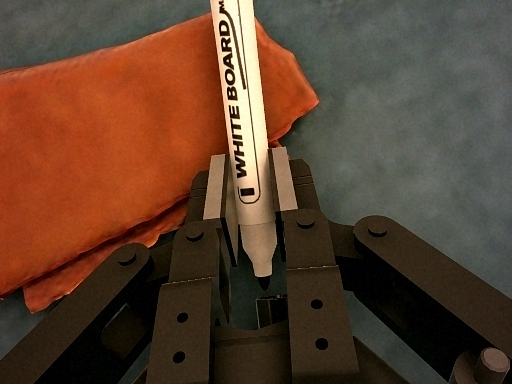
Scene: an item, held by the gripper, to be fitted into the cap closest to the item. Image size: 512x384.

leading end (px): (265, 289)
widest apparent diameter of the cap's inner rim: 36 px
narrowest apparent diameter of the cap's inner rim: 3 px
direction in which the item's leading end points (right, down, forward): [0.12, 0.99, 0.09]
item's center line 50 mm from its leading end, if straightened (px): (249, 161)
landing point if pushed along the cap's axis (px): (266, 296)
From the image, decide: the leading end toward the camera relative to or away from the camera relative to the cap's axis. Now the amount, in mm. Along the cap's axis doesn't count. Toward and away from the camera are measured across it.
Unclear from this view: probably between 7.0 mm toward and 12.0 mm away. I'd look again from closer, or from another side.
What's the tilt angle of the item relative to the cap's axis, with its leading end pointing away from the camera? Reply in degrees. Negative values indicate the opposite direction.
15.7
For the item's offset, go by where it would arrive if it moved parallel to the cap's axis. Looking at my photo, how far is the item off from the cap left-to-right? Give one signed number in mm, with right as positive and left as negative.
-3.6 mm
